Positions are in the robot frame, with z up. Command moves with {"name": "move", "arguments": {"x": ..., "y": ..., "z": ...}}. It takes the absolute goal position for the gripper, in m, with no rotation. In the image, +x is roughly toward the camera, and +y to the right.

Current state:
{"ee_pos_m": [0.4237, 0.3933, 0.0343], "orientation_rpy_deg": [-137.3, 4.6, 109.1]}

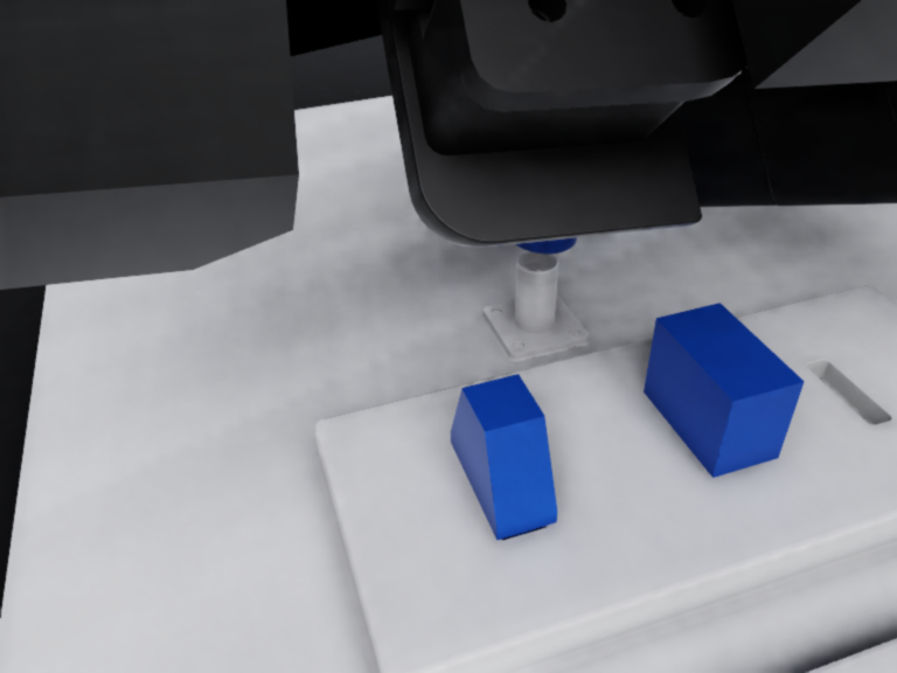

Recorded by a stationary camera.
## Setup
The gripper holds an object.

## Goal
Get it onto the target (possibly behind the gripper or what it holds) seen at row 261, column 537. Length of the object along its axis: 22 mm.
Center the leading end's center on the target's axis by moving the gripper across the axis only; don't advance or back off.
{"name": "move", "arguments": {"x": 0.4286, "y": 0.3925, "z": 0.0343}}
